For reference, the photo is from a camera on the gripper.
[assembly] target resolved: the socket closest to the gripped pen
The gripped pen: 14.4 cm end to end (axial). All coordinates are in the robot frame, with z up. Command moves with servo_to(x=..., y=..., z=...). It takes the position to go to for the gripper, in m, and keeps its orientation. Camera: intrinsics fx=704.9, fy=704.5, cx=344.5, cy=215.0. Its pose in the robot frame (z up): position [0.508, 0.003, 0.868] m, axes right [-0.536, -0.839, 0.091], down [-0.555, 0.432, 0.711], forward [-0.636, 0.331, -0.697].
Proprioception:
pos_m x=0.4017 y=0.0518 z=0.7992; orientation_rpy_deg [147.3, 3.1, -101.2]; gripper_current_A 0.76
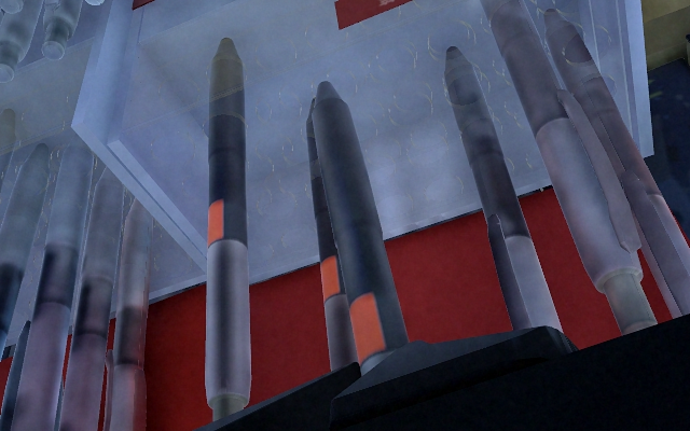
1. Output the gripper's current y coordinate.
0.0518

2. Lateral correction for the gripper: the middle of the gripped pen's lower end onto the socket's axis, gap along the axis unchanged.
servo_to(x=0.3965, y=0.0516, z=0.7992)
